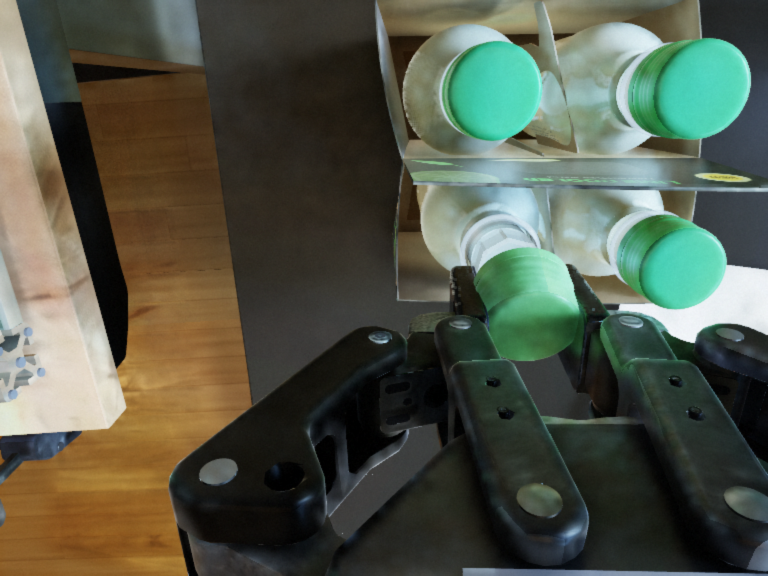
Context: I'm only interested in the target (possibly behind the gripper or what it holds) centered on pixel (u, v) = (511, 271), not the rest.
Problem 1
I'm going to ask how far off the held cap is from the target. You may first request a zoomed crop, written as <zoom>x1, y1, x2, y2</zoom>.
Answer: <zoom>470, 220, 610, 360</zoom>
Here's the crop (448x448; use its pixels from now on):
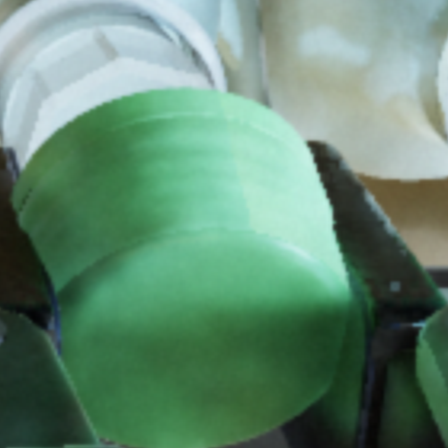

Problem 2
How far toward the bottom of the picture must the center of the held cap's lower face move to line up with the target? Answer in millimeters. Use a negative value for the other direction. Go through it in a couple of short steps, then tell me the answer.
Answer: Leading end at [161, 207], target at [131, 164]
Gap along the axis ≈ 13.9 mm
Pushed straight on, it lands at [131, 159]
Its miss has a component of 5.2 px toward the top of the picture
Scale that way ≈ 10.35 px/mm
Offset = 5.2 / 10.35 = 0.5 mm
Answer: +0.5

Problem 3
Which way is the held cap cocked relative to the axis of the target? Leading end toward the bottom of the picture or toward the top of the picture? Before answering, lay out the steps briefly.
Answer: Leading end at [161, 207]
10 mm back along its center line: [179, 287]
If it were straight, that would be at [186, 246]
The difference has a component of 44.6 px toward the bottom of the picture
At about 11.66 px/mm, that's 44.6 / 11.66 = 3.8 mm
Its back end leans asin(3.8 / 10) = 22° that way, so its leading end points toward the top of the picture
Answer: Up

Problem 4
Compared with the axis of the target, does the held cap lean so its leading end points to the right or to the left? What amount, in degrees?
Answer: 1° right

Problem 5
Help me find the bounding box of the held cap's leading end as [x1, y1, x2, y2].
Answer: [9, 86, 317, 315]

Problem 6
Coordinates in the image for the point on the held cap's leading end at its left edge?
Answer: [9, 204]

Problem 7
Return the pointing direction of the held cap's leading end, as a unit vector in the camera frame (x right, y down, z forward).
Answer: [0.03, -0.66, 0.75]
